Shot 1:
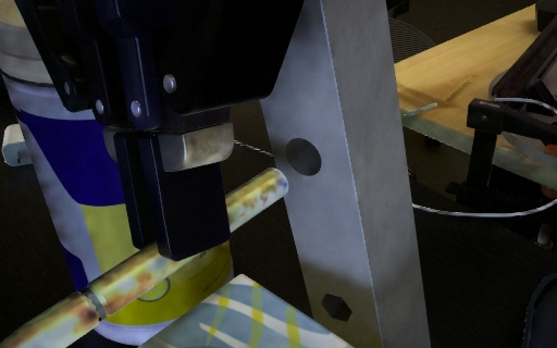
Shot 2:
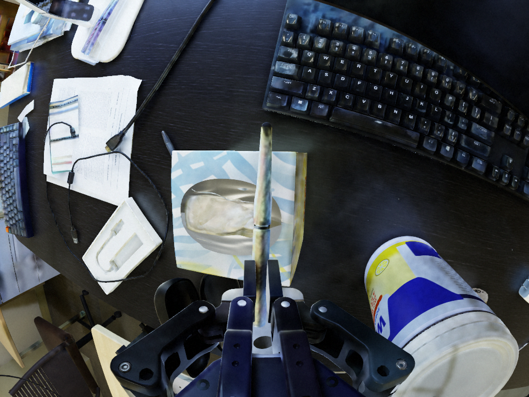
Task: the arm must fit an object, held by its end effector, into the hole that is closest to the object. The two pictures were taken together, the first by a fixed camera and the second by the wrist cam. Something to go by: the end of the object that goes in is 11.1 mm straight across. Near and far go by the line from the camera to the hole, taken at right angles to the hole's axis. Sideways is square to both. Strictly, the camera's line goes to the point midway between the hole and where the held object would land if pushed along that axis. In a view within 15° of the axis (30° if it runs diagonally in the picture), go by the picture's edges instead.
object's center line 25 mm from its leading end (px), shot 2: (259, 295)
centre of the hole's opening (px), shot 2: (263, 342)
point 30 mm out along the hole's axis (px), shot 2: (258, 310)
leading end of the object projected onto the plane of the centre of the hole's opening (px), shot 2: (261, 342)
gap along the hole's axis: 18.6 mm
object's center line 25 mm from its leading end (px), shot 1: (226, 215)

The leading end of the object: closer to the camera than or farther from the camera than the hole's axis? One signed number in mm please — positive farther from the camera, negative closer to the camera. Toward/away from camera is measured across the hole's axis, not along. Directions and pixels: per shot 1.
-1.6
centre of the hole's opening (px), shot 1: (303, 157)
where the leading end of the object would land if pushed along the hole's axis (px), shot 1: (306, 156)

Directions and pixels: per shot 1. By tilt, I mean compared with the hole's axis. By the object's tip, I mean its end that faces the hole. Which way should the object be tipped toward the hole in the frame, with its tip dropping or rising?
rising

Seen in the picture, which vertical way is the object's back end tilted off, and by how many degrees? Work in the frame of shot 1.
Up, 6°
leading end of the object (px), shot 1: (278, 180)
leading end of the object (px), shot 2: (258, 324)
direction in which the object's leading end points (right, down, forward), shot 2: [-0.04, 0.99, 0.14]
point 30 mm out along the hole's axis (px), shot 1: (256, 197)

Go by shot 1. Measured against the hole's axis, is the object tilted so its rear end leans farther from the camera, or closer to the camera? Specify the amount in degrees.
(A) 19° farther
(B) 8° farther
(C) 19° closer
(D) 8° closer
B

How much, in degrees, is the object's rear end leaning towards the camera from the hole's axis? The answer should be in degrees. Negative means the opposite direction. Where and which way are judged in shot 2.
1

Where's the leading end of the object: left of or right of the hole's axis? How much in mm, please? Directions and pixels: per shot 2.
1.7 mm left

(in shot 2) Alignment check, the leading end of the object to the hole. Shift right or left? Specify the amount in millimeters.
1.7 mm right
